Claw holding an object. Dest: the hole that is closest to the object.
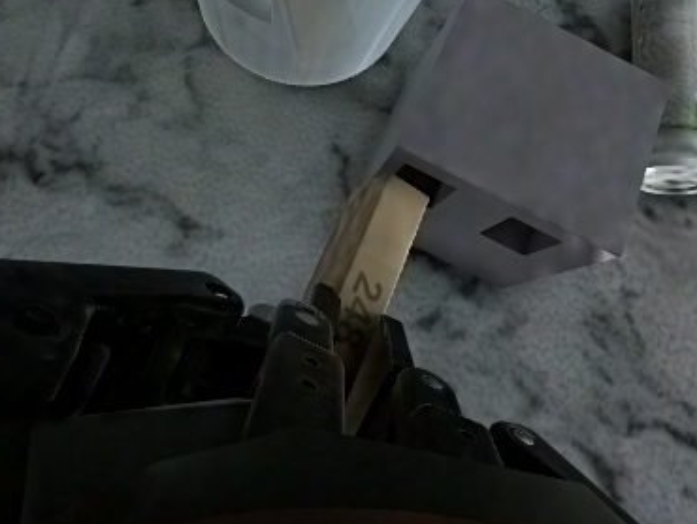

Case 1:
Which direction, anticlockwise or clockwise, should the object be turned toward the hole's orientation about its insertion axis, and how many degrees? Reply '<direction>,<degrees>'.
anticlockwise,15
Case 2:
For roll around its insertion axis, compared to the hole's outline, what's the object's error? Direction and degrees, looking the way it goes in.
Clockwise 15°
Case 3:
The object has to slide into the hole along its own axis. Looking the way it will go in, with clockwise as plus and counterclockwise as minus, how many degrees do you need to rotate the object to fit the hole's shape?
-15°
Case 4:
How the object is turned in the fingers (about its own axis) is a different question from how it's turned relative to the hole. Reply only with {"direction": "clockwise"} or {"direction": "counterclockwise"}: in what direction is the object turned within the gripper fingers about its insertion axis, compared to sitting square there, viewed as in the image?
{"direction": "clockwise"}
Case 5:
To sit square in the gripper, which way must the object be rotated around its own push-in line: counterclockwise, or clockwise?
It must be rotated counterclockwise, by 14 degrees.
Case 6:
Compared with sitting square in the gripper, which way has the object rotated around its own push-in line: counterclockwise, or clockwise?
It has rotated clockwise, by 14 degrees.
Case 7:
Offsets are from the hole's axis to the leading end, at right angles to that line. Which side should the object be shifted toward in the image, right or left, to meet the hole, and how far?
Right, 7.2 mm
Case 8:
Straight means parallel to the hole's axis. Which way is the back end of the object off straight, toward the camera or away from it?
Toward the camera, by 6°.
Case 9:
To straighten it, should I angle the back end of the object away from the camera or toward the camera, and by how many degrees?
Away from the camera, 6 degrees
